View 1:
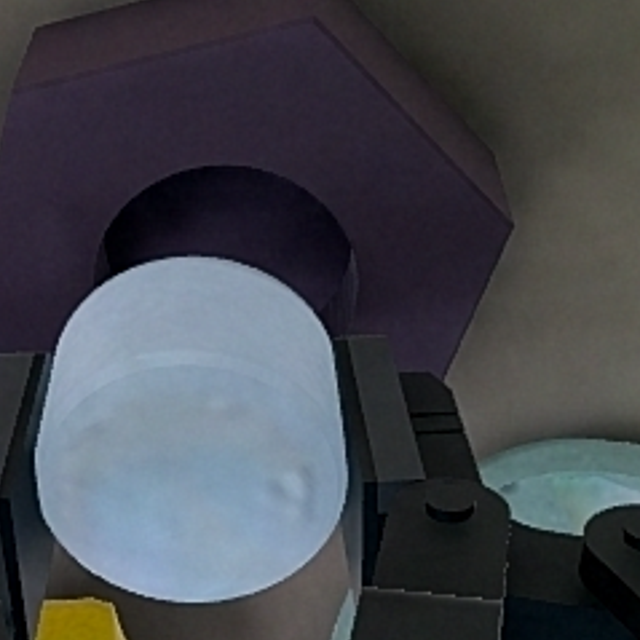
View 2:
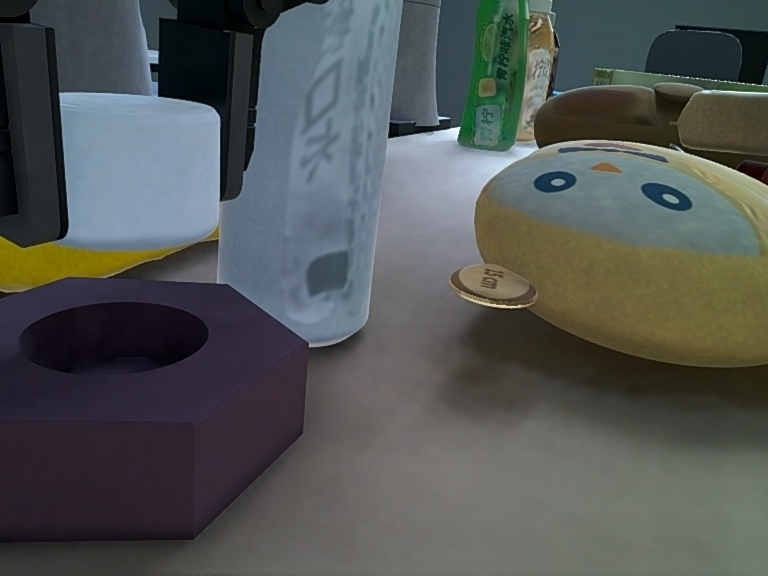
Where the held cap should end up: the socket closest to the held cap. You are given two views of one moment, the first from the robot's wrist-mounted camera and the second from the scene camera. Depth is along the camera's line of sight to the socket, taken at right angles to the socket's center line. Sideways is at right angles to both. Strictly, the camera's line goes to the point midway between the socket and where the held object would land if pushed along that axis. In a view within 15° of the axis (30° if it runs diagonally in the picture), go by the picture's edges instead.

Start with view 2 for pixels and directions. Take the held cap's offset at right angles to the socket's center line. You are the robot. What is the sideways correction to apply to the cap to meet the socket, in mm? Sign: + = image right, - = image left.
-3 mm
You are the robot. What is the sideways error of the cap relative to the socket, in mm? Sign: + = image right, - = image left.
+3 mm
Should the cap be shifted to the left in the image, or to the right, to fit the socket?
It should be shifted to the left.
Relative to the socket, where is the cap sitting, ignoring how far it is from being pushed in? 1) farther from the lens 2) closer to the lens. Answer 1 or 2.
1
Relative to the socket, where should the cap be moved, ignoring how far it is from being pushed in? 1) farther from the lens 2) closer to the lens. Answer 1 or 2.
2
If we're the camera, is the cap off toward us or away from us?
away from us
